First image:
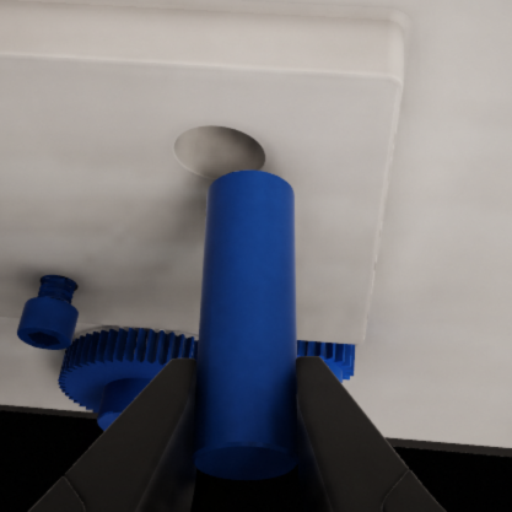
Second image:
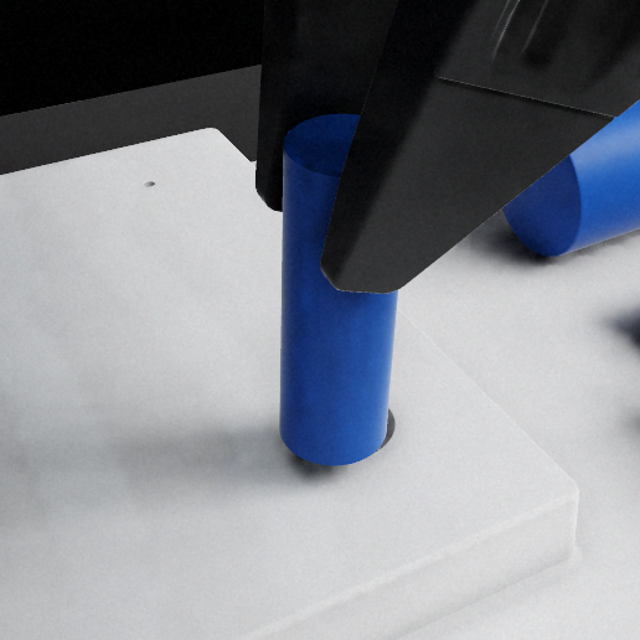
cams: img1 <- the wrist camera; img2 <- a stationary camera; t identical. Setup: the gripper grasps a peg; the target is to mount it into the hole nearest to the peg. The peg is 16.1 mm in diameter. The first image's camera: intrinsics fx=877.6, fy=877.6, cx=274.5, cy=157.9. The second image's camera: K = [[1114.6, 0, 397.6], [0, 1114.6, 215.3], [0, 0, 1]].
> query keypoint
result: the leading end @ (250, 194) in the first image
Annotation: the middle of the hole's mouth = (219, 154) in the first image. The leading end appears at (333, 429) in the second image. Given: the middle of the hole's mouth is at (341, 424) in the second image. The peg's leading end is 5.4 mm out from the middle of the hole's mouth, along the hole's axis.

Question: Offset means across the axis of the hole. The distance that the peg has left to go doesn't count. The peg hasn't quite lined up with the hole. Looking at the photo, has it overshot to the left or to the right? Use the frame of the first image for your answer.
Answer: It has overshot to the right.
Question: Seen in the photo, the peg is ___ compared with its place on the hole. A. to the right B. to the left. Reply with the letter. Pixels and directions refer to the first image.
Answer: A
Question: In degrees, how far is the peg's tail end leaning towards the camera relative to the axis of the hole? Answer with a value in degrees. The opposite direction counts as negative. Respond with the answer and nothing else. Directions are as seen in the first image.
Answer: 3
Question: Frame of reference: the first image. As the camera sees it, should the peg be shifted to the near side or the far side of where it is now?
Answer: the near side
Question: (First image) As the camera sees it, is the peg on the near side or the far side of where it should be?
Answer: the far side
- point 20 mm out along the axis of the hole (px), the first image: (204, 248)
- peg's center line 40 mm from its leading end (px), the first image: (246, 402)
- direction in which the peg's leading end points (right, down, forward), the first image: [0.00, -0.79, 0.61]
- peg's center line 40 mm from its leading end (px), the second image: (344, 205)
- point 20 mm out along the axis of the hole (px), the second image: (336, 320)
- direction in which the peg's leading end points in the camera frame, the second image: [-0.07, 0.84, 0.54]
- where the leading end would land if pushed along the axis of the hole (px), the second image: (334, 456)
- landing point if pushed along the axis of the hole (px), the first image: (254, 170)
